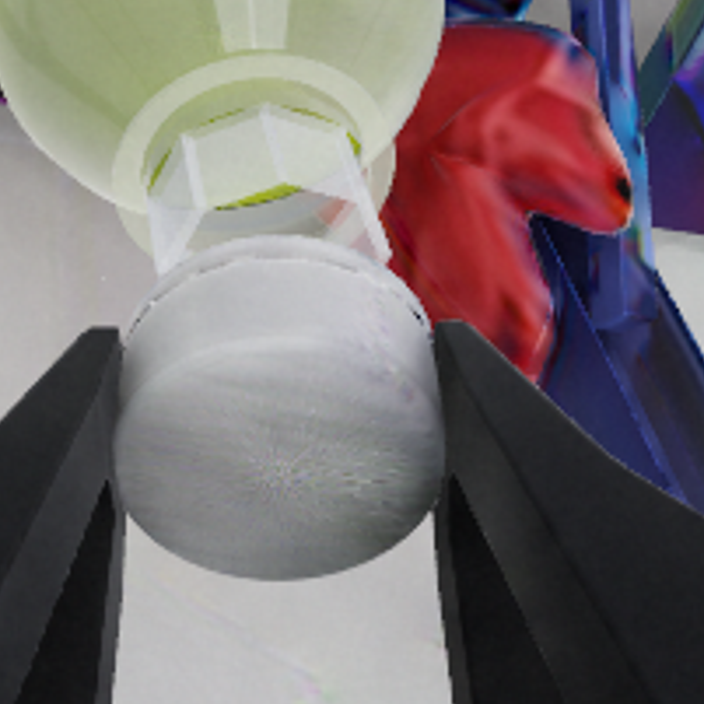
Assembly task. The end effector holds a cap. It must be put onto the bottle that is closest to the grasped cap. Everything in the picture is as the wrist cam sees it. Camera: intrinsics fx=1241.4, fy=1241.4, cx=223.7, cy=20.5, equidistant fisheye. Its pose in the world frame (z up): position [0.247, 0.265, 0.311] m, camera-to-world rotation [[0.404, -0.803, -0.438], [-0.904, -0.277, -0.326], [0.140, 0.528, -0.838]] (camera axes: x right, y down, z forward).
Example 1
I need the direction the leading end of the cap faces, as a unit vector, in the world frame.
[-0.08, -0.23, -0.97]
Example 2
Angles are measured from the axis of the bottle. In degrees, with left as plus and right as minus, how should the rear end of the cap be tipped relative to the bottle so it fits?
-7.9°
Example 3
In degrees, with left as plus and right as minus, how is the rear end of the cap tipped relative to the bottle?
+7.9°
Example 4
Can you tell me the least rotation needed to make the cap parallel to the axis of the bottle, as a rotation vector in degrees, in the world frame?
[13, -5, 0]
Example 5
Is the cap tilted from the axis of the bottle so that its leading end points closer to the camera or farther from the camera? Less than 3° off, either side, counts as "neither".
Farther
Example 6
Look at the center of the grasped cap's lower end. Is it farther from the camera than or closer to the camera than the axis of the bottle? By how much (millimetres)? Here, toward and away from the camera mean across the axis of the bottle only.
Farther, 3 mm
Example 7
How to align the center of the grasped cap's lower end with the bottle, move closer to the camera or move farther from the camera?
Closer
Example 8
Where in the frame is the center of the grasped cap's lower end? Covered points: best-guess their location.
(278, 365)
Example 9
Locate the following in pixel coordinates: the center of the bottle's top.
(277, 264)
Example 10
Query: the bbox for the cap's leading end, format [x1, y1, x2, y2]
[123, 234, 434, 477]
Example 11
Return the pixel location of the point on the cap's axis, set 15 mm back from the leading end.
(278, 468)
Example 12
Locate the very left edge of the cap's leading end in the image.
(127, 387)
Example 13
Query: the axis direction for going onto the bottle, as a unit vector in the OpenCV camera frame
[-0.14, -0.53, 0.84]
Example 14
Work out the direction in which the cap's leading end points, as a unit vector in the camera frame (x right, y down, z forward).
[0.03, -0.38, 0.92]
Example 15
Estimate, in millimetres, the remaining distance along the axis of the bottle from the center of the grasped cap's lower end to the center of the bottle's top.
11 mm
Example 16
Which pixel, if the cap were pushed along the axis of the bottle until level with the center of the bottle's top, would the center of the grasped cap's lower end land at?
(260, 288)
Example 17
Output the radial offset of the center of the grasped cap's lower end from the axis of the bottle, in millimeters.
4 mm
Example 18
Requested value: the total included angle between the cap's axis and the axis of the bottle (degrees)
13.9°
